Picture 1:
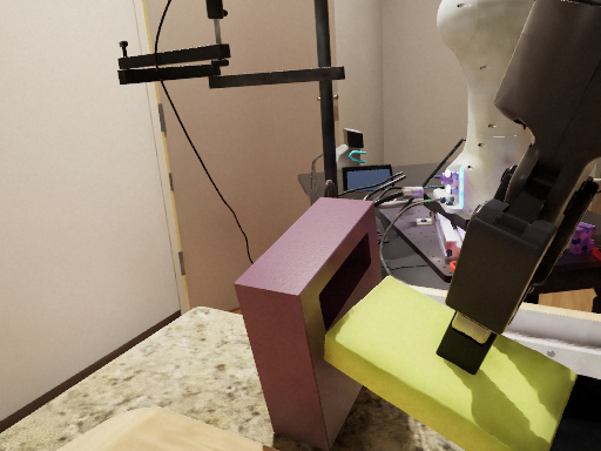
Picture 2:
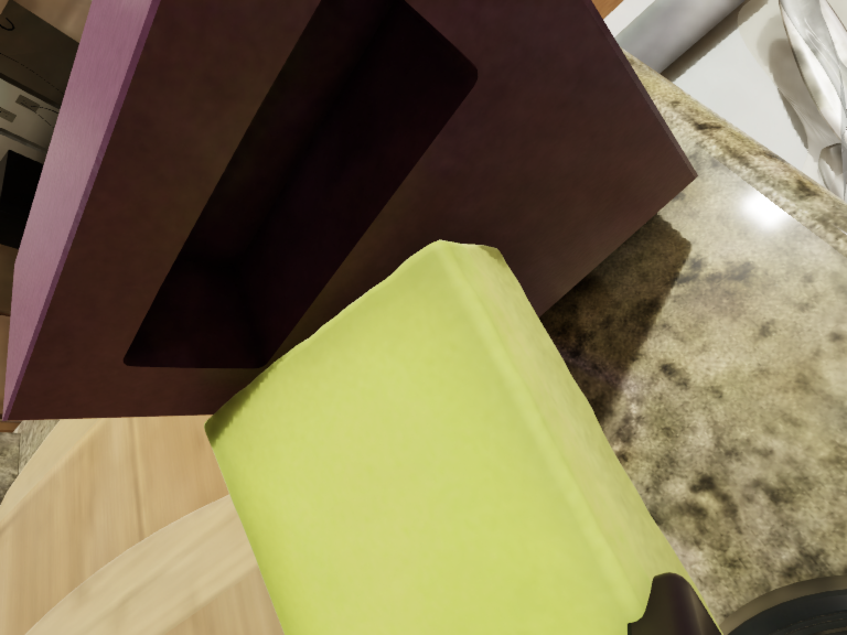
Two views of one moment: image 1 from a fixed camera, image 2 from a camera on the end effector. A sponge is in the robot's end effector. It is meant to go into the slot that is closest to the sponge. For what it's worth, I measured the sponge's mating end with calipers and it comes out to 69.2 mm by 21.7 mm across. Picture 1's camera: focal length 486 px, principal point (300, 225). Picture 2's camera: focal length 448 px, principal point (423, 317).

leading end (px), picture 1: (355, 313)
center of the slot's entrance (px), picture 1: (347, 277)
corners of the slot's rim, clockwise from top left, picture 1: (367, 229), (371, 264), (325, 333), (318, 295)
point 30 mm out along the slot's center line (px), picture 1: (395, 285)
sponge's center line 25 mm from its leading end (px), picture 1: (391, 335)
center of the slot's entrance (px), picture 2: (285, 233)
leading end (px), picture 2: (331, 338)
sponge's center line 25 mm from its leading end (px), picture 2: (387, 460)
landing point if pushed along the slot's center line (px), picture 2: (318, 304)
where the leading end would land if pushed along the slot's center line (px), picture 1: (341, 310)
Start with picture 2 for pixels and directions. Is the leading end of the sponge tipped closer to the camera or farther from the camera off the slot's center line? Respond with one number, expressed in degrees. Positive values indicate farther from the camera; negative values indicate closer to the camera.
-18
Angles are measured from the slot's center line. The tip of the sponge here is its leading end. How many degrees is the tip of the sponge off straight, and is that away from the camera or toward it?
18°, toward the camera
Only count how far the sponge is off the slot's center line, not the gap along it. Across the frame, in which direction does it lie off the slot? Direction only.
right
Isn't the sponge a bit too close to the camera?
No
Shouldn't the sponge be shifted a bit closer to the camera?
Yes
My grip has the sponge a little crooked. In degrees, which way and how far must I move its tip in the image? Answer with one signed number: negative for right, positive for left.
-3°
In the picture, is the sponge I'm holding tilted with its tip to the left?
Yes
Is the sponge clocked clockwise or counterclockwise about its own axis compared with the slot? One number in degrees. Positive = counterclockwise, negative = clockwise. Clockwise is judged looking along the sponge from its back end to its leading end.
0
